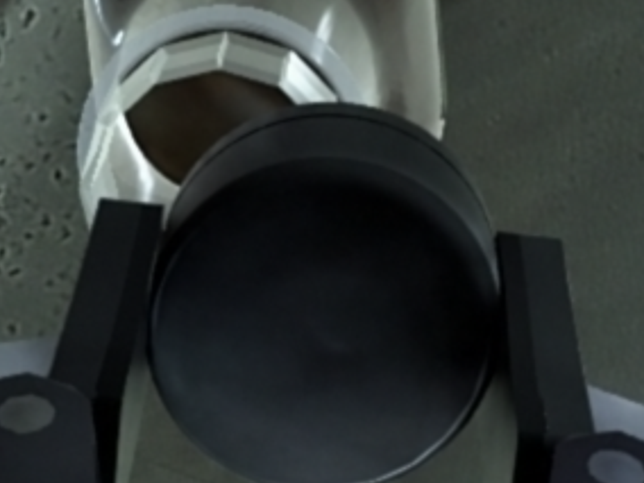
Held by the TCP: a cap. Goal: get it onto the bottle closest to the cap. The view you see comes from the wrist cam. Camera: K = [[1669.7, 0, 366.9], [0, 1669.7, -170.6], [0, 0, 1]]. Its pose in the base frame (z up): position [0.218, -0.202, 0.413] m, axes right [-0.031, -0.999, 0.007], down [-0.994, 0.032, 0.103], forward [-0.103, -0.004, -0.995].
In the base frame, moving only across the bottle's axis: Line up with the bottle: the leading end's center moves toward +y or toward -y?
+y
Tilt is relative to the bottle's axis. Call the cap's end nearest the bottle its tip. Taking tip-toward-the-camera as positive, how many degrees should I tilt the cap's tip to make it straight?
-5 degrees
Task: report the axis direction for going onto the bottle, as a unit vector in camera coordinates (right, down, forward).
[-0.01, -0.10, 0.99]
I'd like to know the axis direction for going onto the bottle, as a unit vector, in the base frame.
[0.00, 0.00, -1.00]
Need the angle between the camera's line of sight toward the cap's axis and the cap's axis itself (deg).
25°
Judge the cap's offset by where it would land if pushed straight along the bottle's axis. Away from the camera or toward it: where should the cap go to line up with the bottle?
Toward it
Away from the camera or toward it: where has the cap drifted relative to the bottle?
Away from it
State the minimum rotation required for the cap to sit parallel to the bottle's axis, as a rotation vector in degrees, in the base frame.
[0, 5, 0]
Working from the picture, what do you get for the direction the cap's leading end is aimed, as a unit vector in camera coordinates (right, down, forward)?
[0.00, -0.19, 0.98]
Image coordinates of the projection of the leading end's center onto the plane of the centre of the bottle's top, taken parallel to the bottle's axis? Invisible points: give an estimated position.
(330, 217)
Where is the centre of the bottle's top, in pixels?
(215, 191)
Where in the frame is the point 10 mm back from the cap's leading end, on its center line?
(326, 301)
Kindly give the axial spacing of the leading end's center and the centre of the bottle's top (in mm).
14.9 mm
